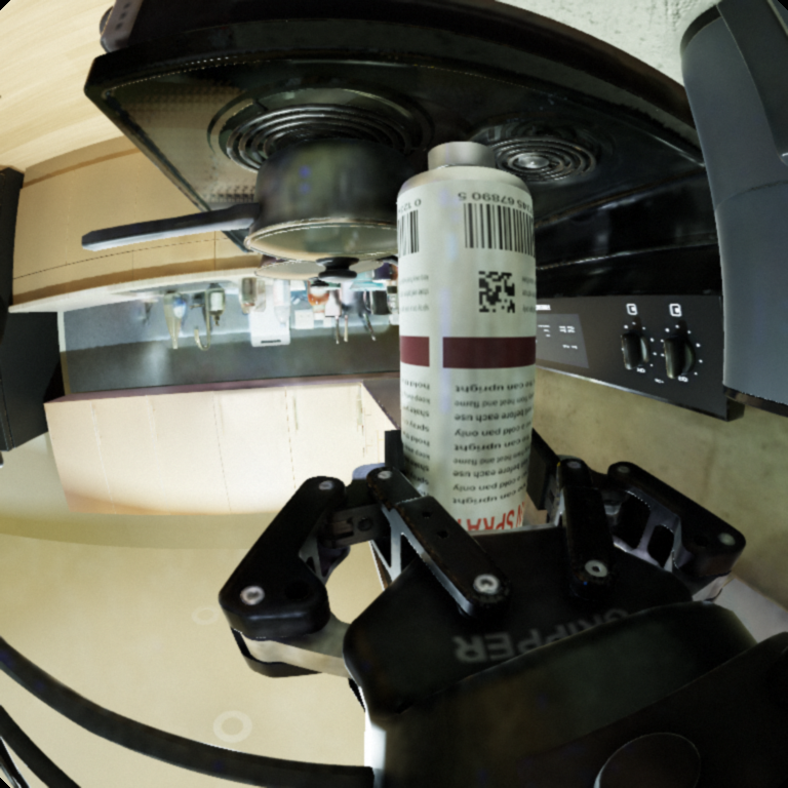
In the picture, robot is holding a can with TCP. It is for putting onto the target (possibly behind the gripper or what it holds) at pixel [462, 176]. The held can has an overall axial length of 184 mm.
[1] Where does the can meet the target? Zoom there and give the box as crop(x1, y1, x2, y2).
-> crop(310, 80, 650, 420)
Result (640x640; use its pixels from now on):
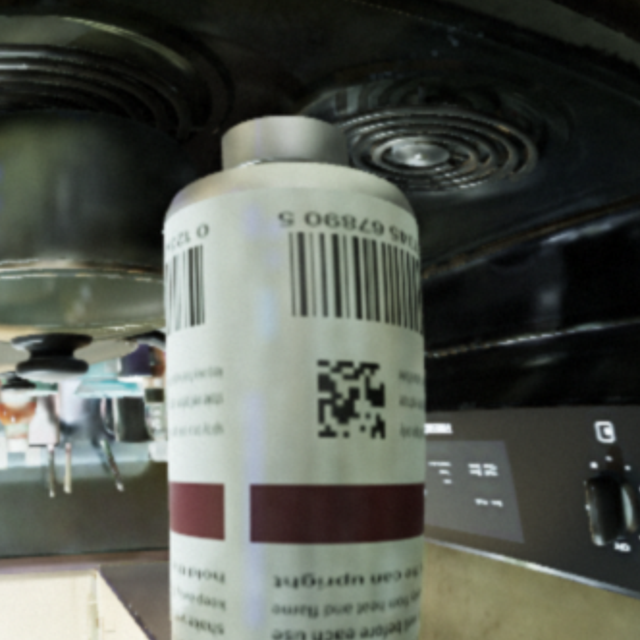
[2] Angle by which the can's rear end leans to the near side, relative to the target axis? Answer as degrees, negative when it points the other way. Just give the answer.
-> +0.1
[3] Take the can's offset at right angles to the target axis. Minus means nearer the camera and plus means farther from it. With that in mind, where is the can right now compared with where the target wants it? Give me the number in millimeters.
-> +4.4 mm
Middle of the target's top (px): (286, 182)
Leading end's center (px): (289, 204)
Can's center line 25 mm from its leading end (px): (294, 317)
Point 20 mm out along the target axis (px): (291, 272)
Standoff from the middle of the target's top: 3.6 mm
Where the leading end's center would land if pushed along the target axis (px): (288, 189)
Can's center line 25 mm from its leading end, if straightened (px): (294, 317)
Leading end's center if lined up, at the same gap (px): (287, 198)
